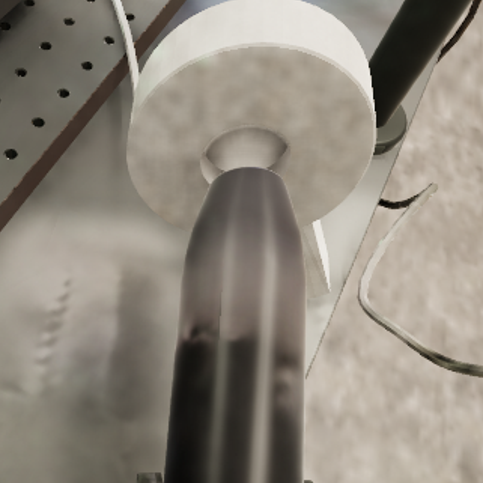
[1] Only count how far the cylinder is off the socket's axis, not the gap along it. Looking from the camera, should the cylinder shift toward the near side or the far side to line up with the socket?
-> Far side

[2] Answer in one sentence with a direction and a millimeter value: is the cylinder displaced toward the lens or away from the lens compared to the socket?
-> It is displaced 5.0 mm toward the lens.

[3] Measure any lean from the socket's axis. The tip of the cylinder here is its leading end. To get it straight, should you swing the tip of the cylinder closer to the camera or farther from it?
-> farther
